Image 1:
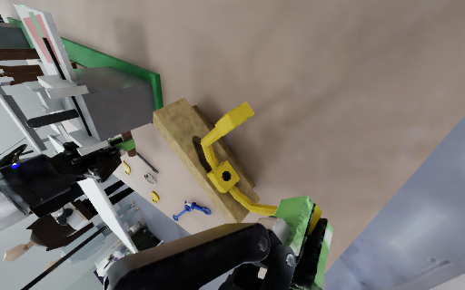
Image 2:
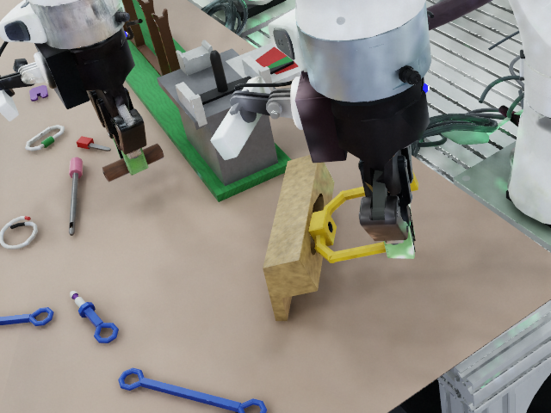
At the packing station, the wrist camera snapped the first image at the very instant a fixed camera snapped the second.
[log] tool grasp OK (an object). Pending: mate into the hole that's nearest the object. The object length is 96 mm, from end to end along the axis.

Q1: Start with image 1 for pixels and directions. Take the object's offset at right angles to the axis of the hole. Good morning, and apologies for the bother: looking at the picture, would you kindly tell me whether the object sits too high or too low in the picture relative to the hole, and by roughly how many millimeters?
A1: Too low, by 14.9 mm
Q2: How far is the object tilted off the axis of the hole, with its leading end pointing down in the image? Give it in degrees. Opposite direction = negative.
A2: -2
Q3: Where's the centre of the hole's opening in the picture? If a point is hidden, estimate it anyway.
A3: [215, 165]
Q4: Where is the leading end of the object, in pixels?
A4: [220, 177]
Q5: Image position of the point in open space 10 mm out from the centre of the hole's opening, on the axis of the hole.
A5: [218, 163]
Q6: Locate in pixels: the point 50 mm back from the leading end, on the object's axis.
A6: [242, 173]
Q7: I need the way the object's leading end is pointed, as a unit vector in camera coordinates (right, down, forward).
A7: [-0.45, 0.24, 0.86]
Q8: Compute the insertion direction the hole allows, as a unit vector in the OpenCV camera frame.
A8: [-0.43, 0.27, 0.86]
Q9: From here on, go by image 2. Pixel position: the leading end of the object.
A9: [314, 230]
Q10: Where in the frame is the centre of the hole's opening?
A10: [317, 223]
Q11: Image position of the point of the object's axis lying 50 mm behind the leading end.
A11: [364, 219]
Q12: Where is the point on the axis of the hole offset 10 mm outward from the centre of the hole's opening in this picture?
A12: [326, 220]
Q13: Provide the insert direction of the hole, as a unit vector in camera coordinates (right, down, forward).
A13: [-0.89, 0.23, 0.39]
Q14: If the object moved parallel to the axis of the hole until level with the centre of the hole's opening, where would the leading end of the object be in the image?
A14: [314, 230]
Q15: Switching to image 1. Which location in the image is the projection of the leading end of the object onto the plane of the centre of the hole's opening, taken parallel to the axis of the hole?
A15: [220, 177]
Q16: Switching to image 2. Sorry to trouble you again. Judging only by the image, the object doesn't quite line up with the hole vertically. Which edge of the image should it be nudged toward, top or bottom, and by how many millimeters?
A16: Top, 6.3 mm
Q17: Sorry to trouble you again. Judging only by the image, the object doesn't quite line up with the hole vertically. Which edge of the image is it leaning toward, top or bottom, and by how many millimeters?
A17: Bottom, 6.3 mm
